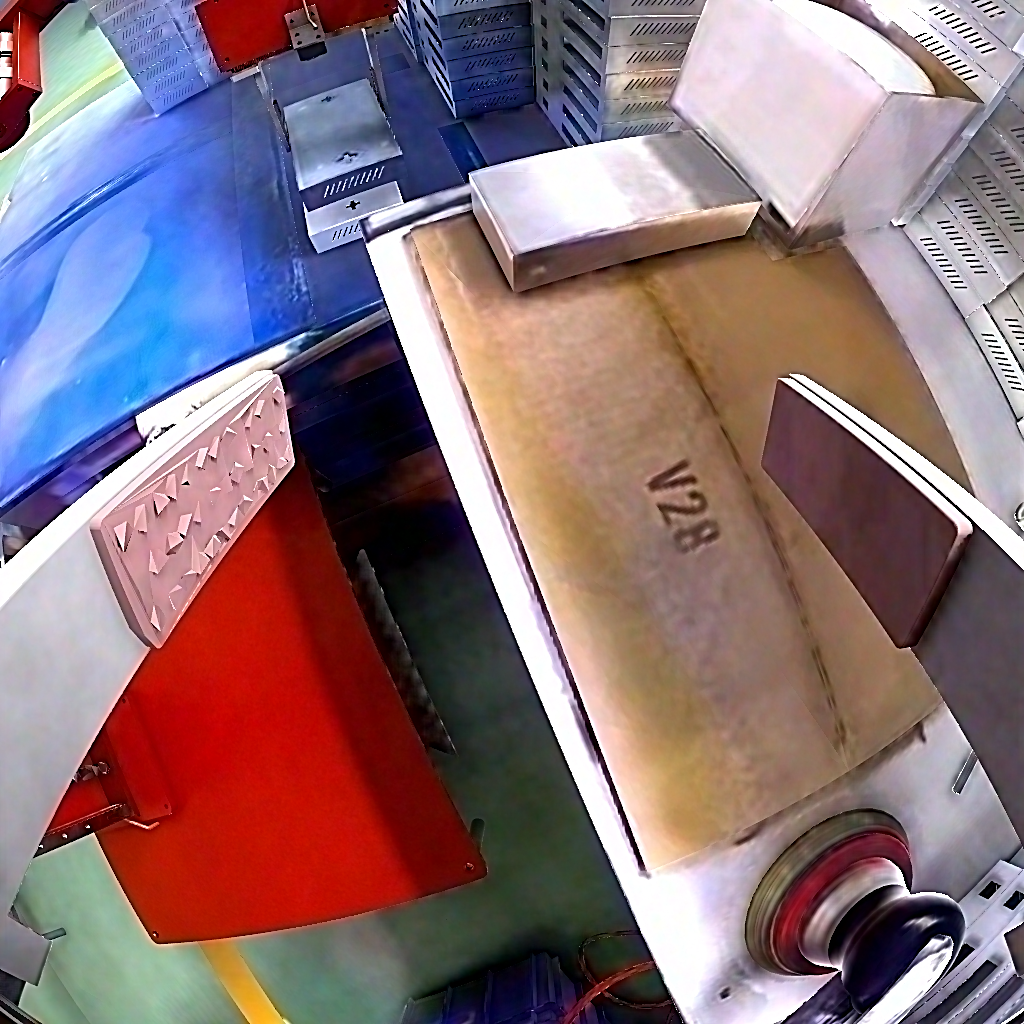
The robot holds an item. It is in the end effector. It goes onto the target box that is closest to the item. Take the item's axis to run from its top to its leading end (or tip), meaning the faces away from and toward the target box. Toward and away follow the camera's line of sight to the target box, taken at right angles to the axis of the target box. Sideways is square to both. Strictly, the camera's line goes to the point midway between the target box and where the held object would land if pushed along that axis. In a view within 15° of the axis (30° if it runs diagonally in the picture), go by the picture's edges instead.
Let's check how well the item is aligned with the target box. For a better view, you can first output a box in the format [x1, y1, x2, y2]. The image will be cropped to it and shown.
[250, 40, 480, 270]
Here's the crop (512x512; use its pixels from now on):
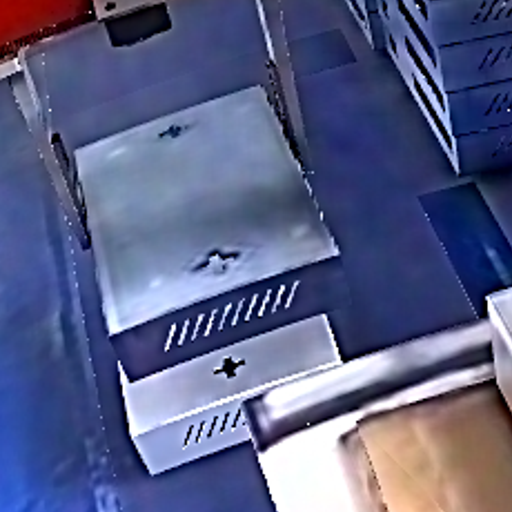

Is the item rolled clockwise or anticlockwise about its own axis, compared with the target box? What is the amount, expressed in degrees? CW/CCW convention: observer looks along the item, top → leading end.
2 degrees anticlockwise

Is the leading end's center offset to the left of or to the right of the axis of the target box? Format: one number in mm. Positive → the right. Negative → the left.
7

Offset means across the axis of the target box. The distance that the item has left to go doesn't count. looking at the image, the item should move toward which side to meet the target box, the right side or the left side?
the left side

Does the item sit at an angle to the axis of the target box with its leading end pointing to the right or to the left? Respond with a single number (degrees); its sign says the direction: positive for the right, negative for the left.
-1

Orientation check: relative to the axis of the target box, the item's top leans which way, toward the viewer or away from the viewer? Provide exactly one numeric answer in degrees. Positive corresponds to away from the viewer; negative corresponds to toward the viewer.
2

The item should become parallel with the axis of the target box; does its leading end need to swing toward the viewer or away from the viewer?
away

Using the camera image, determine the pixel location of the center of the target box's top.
(206, 284)

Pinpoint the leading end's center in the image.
(207, 239)

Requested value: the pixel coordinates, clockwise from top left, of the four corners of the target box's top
(96, 227), (274, 164), (342, 361), (129, 436)

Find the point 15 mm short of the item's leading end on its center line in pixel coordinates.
(198, 213)

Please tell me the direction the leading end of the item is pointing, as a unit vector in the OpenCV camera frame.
[0.02, 0.23, 0.97]

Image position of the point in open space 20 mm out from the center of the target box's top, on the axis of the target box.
(194, 253)

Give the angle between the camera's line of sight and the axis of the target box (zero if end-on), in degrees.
52

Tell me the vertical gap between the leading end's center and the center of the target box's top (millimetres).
26

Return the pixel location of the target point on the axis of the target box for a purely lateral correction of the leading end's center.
(190, 243)

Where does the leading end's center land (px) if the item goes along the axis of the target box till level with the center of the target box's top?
(221, 280)

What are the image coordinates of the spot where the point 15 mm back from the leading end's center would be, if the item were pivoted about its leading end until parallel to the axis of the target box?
(198, 214)
